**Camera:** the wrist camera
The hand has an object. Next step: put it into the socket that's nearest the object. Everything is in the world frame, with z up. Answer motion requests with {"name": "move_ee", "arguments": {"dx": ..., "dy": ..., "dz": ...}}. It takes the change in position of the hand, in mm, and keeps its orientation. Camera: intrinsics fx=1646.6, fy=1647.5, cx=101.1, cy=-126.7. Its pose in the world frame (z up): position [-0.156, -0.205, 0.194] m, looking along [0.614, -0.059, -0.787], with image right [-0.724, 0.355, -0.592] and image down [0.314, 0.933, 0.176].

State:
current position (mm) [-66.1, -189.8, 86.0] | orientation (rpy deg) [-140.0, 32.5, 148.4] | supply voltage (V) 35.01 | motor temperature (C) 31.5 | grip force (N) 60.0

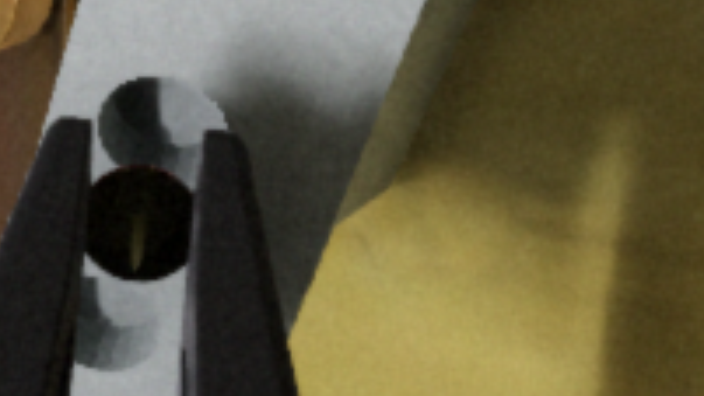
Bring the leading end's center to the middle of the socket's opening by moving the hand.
{"name": "move_ee", "arguments": {"dx": 2.7, "dy": -4.9, "dz": -10.1}}

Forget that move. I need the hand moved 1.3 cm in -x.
{"name": "move_ee", "arguments": {"dx": -13.0, "dy": 0.0, "dz": 0.0}}
